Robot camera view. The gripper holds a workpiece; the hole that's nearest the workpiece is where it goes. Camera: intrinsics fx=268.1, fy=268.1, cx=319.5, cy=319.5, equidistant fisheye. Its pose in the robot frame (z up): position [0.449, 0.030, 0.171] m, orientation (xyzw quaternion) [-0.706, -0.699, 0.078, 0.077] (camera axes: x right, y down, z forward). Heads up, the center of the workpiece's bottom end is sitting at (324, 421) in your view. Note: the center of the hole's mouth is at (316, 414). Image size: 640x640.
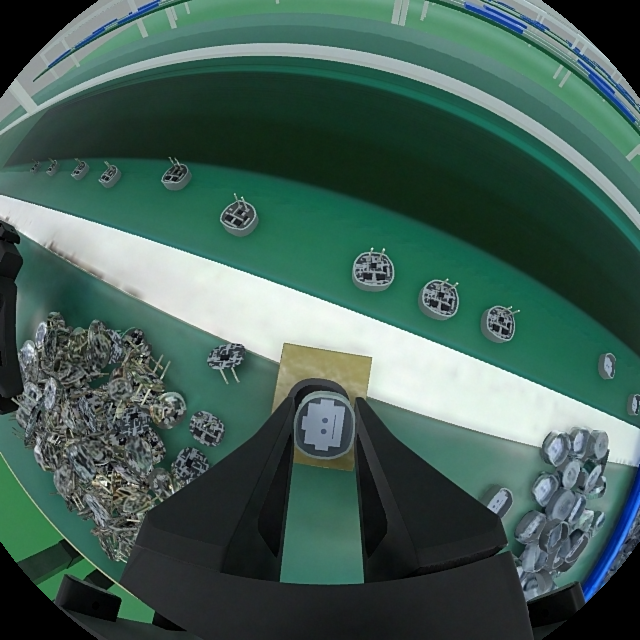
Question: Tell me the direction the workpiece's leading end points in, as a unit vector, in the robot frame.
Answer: [-0.12, 0.02, -0.99]

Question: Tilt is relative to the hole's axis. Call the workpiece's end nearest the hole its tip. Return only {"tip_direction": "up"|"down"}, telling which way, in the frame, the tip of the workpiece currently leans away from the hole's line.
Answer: {"tip_direction": "up"}

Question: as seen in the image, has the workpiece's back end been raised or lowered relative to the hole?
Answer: it's been lowered.

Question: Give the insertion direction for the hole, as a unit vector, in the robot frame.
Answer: [0.00, 0.00, -1.00]

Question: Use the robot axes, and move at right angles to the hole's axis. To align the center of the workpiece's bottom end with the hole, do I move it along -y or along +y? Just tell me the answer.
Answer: -y

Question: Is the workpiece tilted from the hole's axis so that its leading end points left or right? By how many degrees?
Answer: Right, 1.1°
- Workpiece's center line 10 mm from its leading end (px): (324, 428)
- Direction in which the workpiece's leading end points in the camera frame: [0.02, 0.10, 0.99]

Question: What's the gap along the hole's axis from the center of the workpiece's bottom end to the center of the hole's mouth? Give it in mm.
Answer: Can't tell exactly when looking along the axis: probably 13 to 29 mm. A side view would settle it.
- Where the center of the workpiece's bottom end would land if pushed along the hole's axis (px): (323, 414)
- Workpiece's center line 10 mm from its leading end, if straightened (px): (324, 425)
